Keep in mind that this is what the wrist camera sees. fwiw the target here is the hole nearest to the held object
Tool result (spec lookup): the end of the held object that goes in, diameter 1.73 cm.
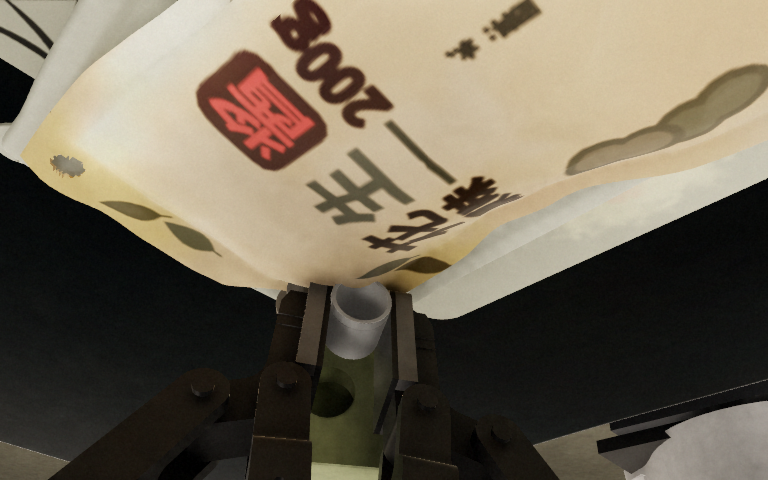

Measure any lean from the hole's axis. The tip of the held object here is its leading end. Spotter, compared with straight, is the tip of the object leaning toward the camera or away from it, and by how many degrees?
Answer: Toward the camera, 6°
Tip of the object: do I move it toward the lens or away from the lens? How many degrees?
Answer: Away from the lens, 6°
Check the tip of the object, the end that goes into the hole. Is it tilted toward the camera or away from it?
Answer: Toward the camera
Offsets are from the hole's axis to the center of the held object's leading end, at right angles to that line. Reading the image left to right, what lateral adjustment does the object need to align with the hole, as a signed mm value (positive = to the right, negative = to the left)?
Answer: -6.1 mm
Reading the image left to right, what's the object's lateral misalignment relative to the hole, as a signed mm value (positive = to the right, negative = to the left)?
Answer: +6.1 mm
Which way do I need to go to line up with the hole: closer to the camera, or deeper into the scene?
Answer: Closer to the camera.
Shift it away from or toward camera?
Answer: Toward
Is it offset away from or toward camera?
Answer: Away
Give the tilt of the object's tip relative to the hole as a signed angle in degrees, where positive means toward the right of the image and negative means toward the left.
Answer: -9°
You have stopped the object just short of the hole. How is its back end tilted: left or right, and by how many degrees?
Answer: Right, 9°
